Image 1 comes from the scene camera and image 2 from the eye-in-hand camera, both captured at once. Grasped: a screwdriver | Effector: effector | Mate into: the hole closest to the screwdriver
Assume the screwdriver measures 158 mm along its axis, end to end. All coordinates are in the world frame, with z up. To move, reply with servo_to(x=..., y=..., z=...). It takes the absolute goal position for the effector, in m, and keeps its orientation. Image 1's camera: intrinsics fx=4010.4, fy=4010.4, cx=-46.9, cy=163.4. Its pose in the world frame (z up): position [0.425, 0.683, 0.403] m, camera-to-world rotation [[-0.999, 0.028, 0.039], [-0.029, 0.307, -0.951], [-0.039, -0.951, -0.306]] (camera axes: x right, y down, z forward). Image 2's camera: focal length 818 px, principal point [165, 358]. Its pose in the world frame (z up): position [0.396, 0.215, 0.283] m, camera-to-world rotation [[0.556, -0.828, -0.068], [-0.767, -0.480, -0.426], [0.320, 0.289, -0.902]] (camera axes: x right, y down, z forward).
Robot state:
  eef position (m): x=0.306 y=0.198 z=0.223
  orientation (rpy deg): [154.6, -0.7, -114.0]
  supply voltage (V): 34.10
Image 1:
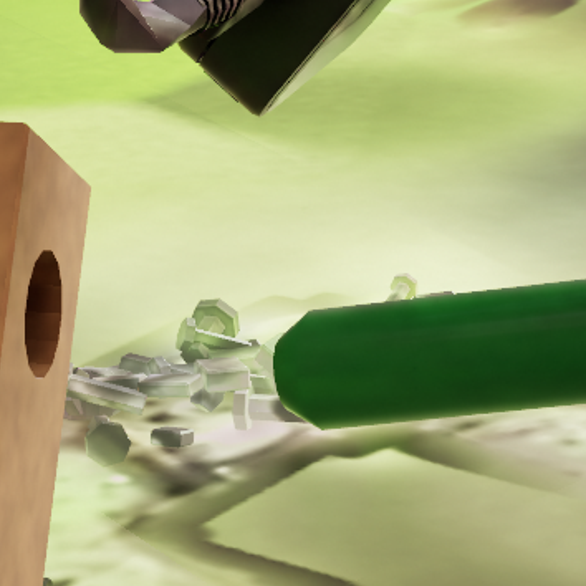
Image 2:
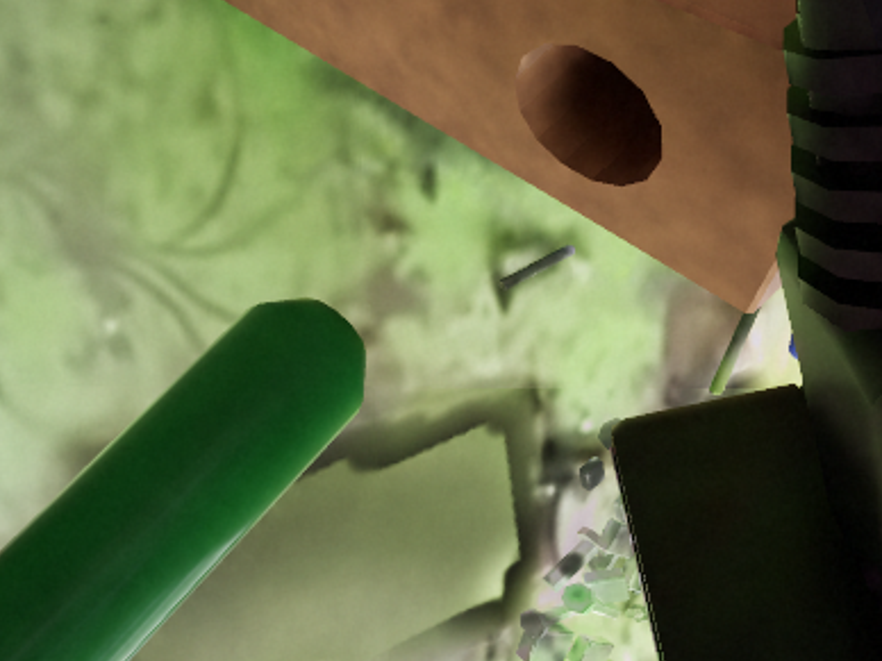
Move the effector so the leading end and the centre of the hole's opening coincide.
servo_to(x=0.339, y=0.192, z=0.231)

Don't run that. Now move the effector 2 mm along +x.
servo_to(x=0.308, y=0.198, z=0.223)

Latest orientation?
[154.6, -0.7, -114.0]
